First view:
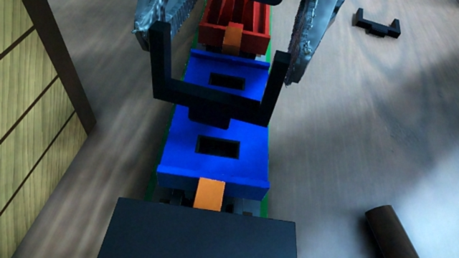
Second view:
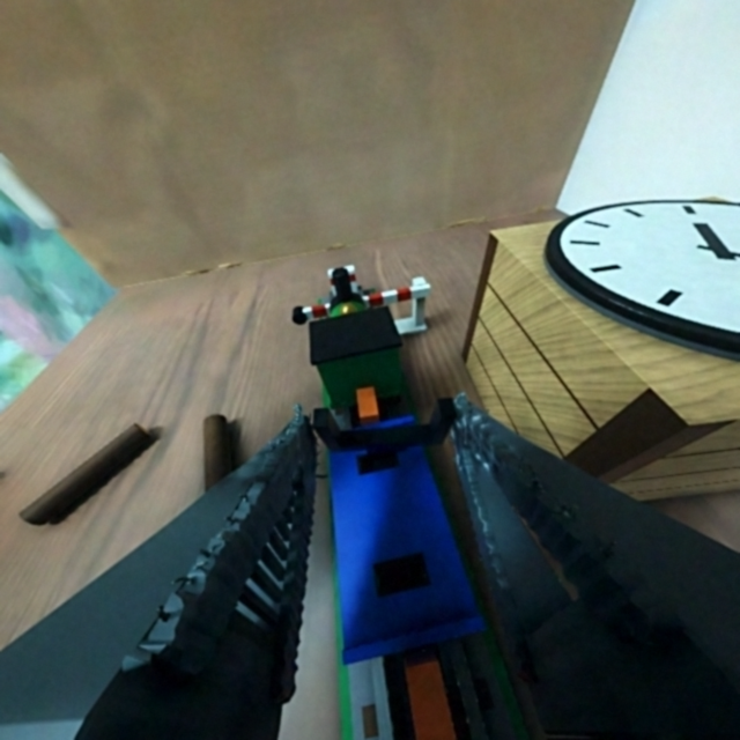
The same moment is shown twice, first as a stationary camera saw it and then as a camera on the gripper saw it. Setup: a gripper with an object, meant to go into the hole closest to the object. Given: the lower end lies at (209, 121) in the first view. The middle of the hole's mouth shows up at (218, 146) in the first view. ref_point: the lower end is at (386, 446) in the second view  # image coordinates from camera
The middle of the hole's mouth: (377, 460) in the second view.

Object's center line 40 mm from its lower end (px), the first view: (219, 48)
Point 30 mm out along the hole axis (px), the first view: (225, 111)
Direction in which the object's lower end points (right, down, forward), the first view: [-0.15, 0.68, 0.72]
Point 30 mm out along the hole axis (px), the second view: (371, 438)
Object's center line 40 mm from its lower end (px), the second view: (383, 415)
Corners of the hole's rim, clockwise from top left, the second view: (357, 456), (393, 448), (397, 465), (360, 473)
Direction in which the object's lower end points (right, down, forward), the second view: [0.08, 0.55, 0.83]
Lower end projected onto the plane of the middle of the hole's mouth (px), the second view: (388, 460)
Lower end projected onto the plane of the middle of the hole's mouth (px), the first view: (206, 143)
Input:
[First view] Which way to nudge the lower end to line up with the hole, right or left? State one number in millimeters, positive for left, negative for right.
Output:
-6.4
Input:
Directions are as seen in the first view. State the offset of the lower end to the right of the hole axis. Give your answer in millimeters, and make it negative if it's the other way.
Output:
-6.4
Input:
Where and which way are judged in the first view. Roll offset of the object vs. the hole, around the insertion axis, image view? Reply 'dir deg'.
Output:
cw 8
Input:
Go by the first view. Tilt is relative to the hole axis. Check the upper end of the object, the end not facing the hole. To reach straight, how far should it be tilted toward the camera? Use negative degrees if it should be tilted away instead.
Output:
7°
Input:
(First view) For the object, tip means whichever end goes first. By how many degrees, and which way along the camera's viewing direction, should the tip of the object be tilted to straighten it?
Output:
7° away from the camera
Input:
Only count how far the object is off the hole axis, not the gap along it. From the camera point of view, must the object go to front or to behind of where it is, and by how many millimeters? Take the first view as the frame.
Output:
To front, 1.1 mm
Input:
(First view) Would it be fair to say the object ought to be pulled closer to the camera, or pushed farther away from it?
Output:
pulled
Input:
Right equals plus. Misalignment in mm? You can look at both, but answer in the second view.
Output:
6.4 mm
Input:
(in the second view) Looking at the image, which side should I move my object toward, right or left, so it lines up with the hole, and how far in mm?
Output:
Left, 6.4 mm
